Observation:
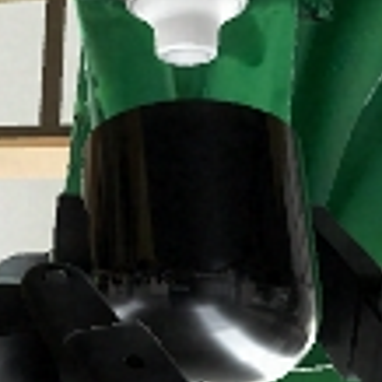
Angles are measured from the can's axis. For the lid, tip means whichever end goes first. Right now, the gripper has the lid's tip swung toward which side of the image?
Left
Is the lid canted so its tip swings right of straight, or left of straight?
Left
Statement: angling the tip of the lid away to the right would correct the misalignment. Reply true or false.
true
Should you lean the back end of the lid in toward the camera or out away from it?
away
